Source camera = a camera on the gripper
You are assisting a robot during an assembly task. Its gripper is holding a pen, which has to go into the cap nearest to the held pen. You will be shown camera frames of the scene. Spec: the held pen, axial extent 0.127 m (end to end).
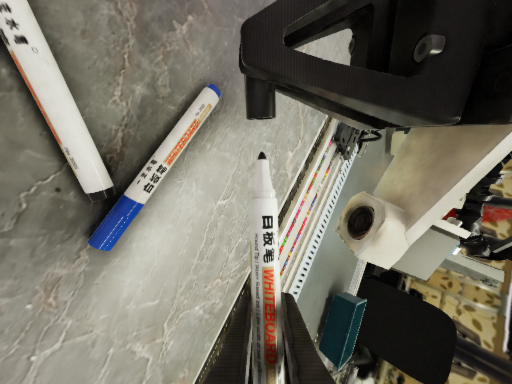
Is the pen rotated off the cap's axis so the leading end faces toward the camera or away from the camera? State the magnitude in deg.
23° away
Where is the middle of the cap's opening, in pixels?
(261, 118)
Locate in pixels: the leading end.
(261, 151)
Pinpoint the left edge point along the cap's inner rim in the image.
(248, 119)
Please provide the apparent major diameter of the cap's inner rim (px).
26
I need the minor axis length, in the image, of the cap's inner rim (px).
2
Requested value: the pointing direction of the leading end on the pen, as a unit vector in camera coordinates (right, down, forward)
[-0.02, -1.00, 0.08]
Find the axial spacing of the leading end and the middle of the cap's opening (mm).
15.3
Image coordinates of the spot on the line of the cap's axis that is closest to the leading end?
(262, 151)
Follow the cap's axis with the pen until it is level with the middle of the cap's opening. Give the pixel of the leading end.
(260, 118)
